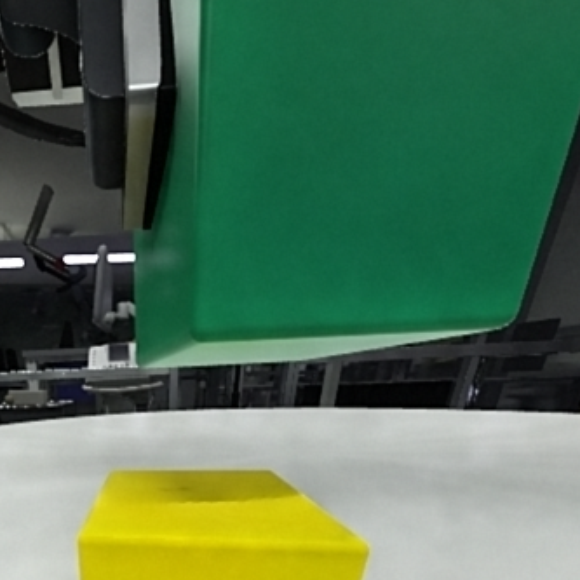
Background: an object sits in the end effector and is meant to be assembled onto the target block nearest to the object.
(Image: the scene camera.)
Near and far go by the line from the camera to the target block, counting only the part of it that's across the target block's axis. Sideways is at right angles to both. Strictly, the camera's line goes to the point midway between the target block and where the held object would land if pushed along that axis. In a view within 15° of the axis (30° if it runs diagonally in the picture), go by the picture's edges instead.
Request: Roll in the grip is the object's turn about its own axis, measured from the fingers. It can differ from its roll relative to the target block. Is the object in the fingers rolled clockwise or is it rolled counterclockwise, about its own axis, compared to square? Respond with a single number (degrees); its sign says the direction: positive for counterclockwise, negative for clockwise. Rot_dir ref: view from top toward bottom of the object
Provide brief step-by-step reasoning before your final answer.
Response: Across its bottom, its midline runs from [154, 360] to [376, 349]
Square in the fingers, that would run from [152, 361] to [384, 348]
So it's rolled about 5° counterclockwise
=> +5
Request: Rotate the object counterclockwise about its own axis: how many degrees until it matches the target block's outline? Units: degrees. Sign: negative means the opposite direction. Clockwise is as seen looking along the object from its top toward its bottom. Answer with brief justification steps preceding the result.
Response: Across its bottom, its midline runs from [154, 360] to [376, 349]
Matched to the target block, that would run from [151, 362] to [397, 345]
So it's rolled about 13° counterclockwise
=> -13
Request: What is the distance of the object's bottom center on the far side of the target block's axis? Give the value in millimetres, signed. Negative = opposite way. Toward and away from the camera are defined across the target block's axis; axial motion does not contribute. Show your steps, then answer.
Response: Bottom at [267, 354], target block at [197, 493]
Gap along the axis ≈ 30.1 mm
Pushed straight on, it lands at [251, 486]
Its miss has a component of 10.4 px away from the camera
Scale that way ≈ 1.21 px/mm
Offset = 10.4 / 1.21 = 8.6 mm
=> +8.6
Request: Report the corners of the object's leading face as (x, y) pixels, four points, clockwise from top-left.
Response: [134, 369], [194, 342], [520, 326], [302, 360]
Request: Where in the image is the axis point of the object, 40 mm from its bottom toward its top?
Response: [291, 112]
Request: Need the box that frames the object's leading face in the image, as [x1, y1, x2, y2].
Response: [134, 326, 520, 369]
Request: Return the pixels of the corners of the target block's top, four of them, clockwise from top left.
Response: [109, 468], [272, 468], [378, 544], [73, 534]
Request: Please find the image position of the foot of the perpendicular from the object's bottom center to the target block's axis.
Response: [205, 356]
